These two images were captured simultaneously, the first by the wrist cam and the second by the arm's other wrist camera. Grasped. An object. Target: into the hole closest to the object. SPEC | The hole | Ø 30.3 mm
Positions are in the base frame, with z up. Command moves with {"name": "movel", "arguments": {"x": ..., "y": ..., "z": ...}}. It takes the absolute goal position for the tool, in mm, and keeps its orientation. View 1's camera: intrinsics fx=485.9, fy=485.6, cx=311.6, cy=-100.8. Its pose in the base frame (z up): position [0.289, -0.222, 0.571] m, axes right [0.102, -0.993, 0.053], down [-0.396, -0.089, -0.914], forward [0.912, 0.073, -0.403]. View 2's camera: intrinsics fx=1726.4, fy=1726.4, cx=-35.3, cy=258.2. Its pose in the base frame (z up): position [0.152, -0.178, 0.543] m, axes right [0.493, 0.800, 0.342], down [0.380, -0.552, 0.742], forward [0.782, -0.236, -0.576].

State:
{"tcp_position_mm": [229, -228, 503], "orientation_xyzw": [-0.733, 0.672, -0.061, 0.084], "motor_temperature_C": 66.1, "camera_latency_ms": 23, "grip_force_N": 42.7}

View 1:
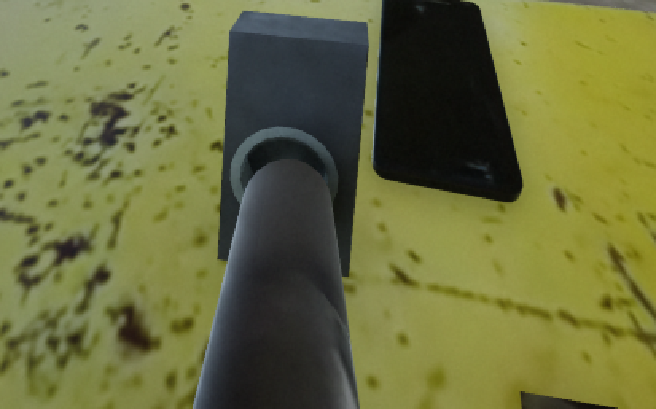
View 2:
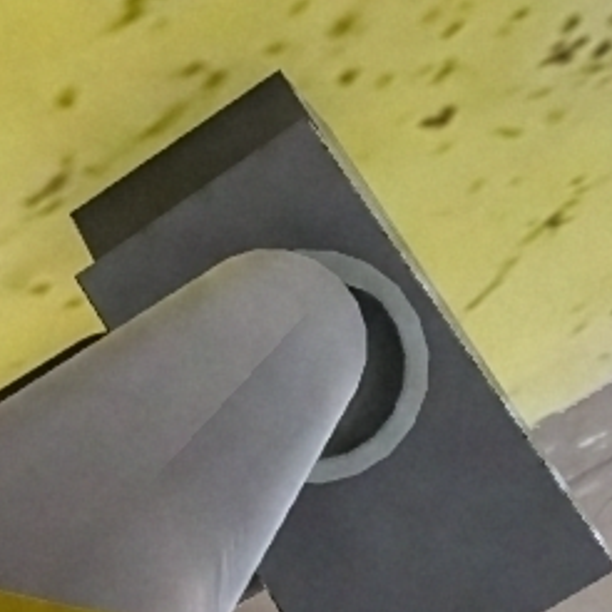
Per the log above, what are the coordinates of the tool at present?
[229, -228, 503]
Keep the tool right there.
{"name": "movel", "arguments": {"x": 229, "y": -228, "z": 503}}
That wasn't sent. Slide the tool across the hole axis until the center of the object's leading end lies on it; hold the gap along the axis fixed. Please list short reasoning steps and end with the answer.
Now at [229, -228, 503]
Move by [2, 2, 5]
x: 229 + 2 = 231
y: -228 + 2 = -226
z: 503 + 5 = 508
=> {"name": "movel", "arguments": {"x": 231, "y": -226, "z": 508}}
